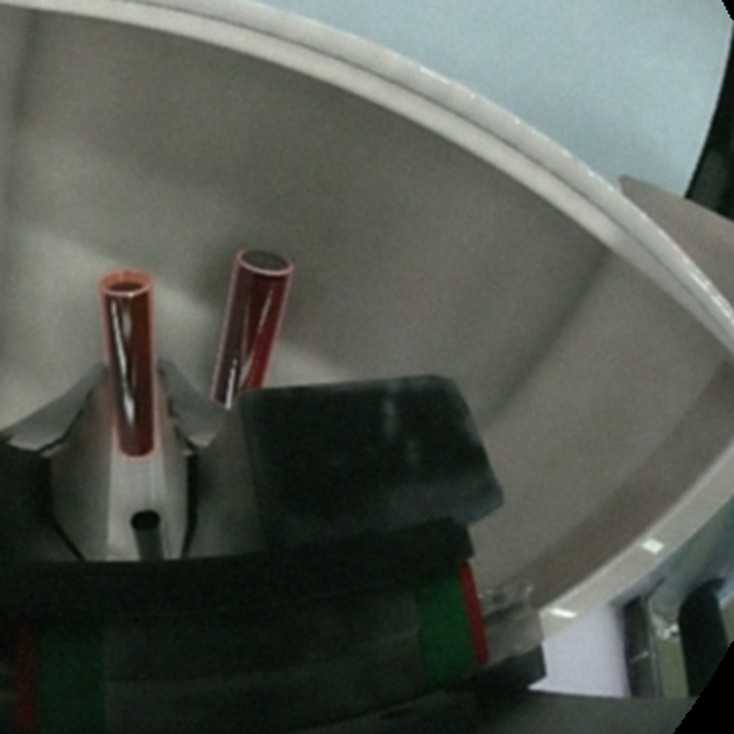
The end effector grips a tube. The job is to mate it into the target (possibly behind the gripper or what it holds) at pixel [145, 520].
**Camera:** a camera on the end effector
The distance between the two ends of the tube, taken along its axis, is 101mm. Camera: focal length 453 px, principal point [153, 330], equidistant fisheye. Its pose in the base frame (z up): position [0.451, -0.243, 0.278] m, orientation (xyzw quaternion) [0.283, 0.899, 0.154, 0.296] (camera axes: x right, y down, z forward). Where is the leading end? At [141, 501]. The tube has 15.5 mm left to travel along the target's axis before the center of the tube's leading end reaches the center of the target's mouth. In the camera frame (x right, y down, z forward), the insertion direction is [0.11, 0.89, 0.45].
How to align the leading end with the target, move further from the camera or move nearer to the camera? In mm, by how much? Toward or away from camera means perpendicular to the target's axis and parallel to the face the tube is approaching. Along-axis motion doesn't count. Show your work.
Leading end at [141, 501], target at [145, 520]
Gap along the axis ≈ 15.5 mm
Pushed straight in, it lands at [145, 524]
Its miss has a component of 4.2 px nearer to the camera
Scale that way ≈ 1.73 px/mm
Offset = 4.2 / 1.73 = 2.4 mm
Answer: further, 2.4 mm

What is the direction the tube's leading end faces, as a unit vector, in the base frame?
[0.68, 0.73, -0.08]

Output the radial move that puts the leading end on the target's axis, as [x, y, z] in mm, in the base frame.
[1.0, -0.7, -2.1]

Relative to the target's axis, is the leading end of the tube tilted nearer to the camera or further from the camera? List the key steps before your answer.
If it were straight, the tube would be seen about 42° from end-on
It's seen about 35° from end-on
Its rear end leans 42 - 35 = 7° nearer to the camera, so its leading end points further from the camera
Answer: further

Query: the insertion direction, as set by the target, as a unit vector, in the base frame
[0.58, 0.82, 0.00]

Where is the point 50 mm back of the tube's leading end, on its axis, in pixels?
[134, 416]

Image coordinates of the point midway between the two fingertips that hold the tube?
[131, 355]

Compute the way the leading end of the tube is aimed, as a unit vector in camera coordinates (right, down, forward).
[0.02, 0.83, 0.56]

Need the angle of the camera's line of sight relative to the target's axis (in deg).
40 degrees

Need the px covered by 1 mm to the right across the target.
2.3
